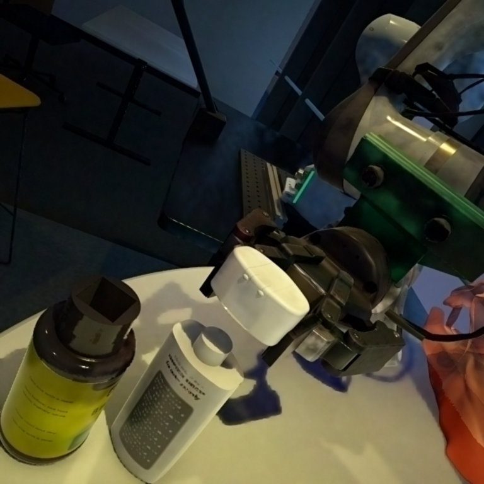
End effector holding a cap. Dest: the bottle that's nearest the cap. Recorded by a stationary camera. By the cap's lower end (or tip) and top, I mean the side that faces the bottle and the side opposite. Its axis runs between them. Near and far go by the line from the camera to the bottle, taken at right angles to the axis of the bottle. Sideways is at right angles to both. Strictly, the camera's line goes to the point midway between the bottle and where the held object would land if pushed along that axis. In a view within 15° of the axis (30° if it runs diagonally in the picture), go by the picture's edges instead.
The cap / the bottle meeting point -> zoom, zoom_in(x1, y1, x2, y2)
zoom_in(180, 250, 310, 380)
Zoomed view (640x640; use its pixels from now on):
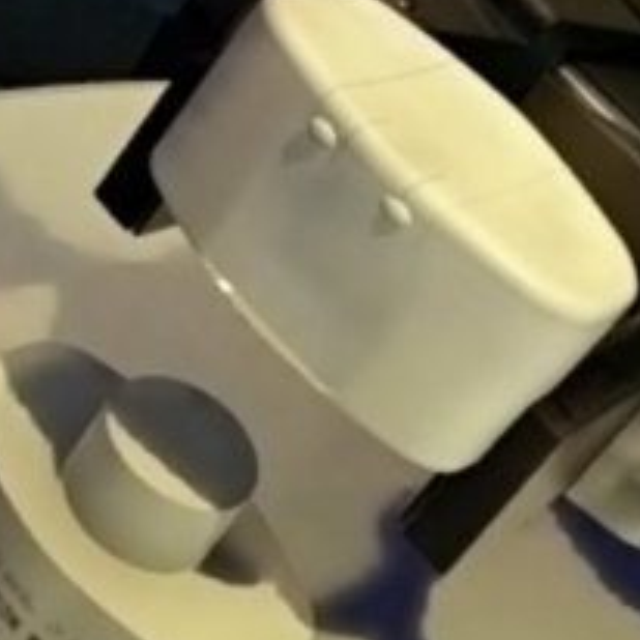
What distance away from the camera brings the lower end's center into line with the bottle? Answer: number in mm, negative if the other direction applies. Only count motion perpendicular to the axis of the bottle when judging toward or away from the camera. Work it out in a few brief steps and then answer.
Lower end at (327, 292), bottle at (183, 440)
Gap along the axis ≈ 21.6 mm
Pushed straight on, it lands at (228, 429)
Its miss has a component of 35.2 px farther from the camera
Scale that way ≈ 6.0 px/mm
Offset = 35.2 / 6.0 = 5.9 mm
=> -5.9
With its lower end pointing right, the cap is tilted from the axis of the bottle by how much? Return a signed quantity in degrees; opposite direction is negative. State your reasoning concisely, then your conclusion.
Lower end at (327, 292)
20 mm back along its center line: (437, 154)
If it were straight, that would be at (427, 153)
The difference has a component of 8.7 px right
At about 10.19 px/mm, that's 8.7 / 10.19 = 0.9 mm
Its top leans asin(0.9 / 20) = 3° that way, so its lower end points left
=> -3
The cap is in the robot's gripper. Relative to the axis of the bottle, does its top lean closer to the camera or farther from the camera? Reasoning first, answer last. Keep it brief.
Lower end at (327, 292)
20 mm back along its center line: (437, 154)
If it were straight, that would be at (427, 153)
The difference has a component of 6.2 px farther from the camera
At about 4.89 px/mm, that's 6.2 / 4.89 = 1.3 mm
Its top leans asin(1.3 / 20) = 4° that way, so its lower end points closer to the camera
=> Farther
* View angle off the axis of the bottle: 51°
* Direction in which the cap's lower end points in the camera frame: [-0.54, 0.74, 0.39]
